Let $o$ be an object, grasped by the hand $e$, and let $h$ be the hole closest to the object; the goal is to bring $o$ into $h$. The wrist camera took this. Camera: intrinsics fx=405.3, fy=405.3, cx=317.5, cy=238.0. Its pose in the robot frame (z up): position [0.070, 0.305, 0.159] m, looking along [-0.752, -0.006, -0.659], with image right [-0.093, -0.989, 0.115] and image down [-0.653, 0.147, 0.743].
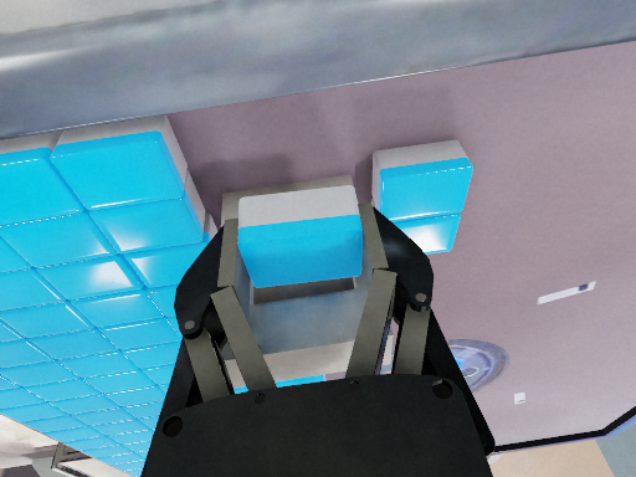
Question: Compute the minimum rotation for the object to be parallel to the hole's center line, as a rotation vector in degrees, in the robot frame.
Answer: [0, 4, 1]
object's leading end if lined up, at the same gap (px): (298, 263)
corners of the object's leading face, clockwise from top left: (254, 244), (353, 233), (361, 277), (254, 289)
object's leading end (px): (305, 260)
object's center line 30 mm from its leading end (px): (299, 221)
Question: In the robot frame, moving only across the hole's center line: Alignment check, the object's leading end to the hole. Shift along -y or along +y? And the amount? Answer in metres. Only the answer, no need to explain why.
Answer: +y, 0.0039 m
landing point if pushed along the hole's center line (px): (307, 270)
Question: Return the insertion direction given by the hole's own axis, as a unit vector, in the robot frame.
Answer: [-1.00, 0.00, 0.00]
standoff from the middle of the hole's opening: 0.0084 m
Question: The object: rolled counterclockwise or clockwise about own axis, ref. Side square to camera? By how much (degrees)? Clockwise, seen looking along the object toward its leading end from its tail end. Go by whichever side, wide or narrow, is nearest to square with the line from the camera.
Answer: clockwise, 4 degrees
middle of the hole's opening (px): (300, 273)
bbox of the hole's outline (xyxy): [248, 244, 357, 305]
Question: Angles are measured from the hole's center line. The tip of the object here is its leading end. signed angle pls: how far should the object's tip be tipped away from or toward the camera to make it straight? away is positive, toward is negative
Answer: -4°
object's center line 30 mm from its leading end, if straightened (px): (297, 217)
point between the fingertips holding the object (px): (301, 228)
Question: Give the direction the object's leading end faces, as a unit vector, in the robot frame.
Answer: [-1.00, 0.02, -0.08]
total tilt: 5 degrees
